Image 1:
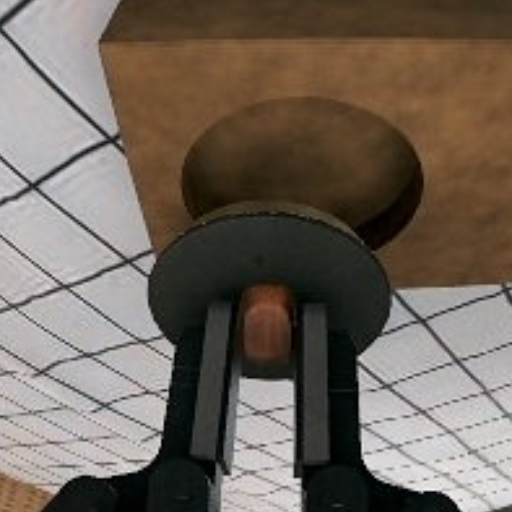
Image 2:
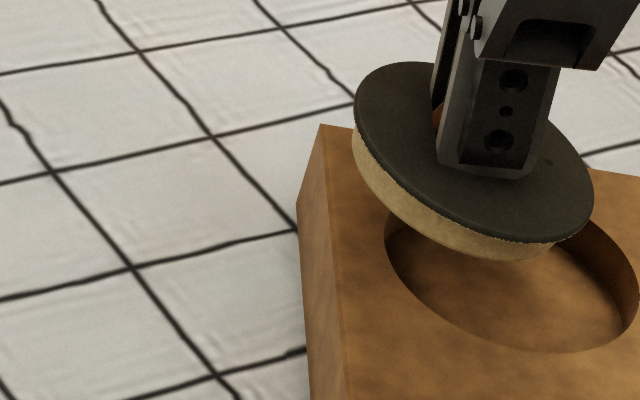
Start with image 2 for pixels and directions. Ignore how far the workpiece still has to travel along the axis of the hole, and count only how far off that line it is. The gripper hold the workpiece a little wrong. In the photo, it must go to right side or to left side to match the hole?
Right side
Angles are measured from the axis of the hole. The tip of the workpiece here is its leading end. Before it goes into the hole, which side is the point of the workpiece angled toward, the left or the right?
It's angled toward the left.
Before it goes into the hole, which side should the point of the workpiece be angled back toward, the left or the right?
It should be angled back toward the right.
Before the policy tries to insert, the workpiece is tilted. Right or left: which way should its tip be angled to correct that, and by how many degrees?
Right, 9 degrees
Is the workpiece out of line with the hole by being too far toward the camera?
No
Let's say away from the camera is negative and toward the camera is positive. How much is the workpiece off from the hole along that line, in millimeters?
-2.2 mm
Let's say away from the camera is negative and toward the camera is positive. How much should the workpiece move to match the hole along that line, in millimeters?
+2.2 mm
